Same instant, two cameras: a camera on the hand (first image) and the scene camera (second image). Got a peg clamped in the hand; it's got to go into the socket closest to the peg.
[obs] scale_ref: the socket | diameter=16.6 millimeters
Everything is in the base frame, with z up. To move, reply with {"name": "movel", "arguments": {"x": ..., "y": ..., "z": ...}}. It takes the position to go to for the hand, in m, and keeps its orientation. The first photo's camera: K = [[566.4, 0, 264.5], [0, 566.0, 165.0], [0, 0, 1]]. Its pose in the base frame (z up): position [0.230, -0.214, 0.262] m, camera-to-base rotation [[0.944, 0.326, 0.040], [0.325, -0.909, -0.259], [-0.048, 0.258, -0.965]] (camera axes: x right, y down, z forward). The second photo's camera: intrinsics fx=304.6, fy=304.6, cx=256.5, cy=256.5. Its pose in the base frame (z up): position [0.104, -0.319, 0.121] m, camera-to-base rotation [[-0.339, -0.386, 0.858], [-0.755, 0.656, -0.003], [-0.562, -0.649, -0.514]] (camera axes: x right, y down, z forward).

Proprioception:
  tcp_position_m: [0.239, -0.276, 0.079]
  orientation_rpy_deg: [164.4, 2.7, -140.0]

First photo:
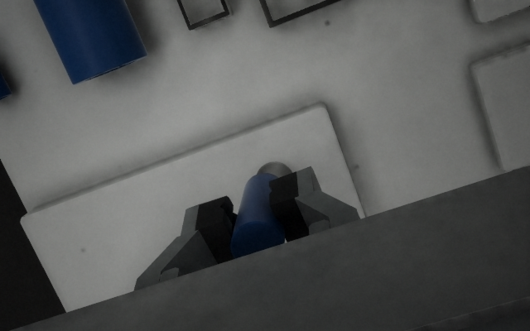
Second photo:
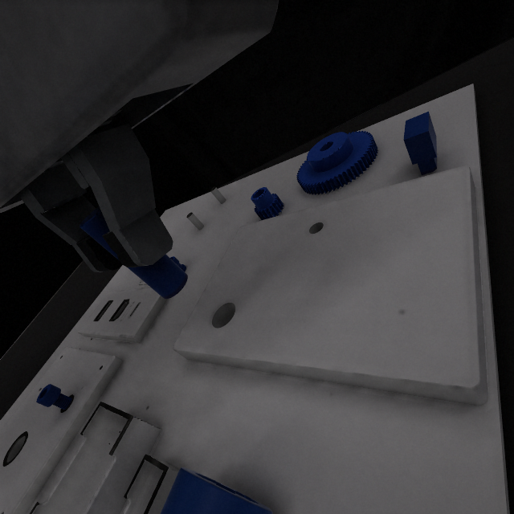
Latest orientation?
[164.4, 2.7, -140.0]

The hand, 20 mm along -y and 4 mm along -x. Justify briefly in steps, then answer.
Now at [0.239, -0.276, 0.079]
Move by [-0.004, -0.020, 0.000]
x: 0.239 - 0.004 = 0.235
y: -0.276 - 0.020 = -0.296
z: 0.079 + 0.000 = 0.079
So: {"name": "movel", "arguments": {"x": 0.235, "y": -0.296, "z": 0.079}}

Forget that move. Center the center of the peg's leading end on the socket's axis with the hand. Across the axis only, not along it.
{"name": "movel", "arguments": {"x": 0.243, "y": -0.280, "z": 0.079}}
